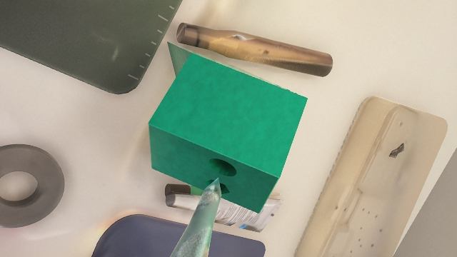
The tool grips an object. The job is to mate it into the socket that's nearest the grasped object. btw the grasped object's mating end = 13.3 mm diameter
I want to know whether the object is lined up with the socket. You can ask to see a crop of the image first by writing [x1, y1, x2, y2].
[140, 87, 310, 257]
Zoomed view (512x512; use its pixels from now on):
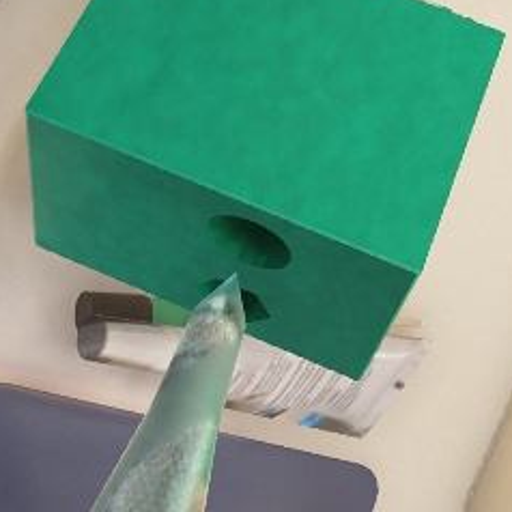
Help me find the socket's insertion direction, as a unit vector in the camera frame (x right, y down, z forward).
[0.36, -0.77, 0.53]
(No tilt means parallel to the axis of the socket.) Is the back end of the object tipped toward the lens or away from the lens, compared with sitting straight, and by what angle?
Toward the lens, 11°
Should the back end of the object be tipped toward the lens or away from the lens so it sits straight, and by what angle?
Away from the lens, 11°
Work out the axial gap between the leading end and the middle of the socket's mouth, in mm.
7.9 mm
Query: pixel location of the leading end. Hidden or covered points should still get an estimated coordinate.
[236, 271]
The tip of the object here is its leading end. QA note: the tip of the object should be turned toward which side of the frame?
Right
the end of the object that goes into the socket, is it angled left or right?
left
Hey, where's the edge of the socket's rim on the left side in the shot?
[205, 223]
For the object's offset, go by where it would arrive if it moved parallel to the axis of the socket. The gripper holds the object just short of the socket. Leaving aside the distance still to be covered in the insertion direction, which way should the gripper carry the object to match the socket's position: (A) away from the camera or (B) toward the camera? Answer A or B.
A
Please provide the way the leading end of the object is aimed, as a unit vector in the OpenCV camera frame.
[0.26, -0.69, 0.68]
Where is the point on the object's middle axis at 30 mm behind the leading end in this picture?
[175, 442]
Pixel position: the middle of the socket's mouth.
[248, 242]
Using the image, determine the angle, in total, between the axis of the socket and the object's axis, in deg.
11 degrees
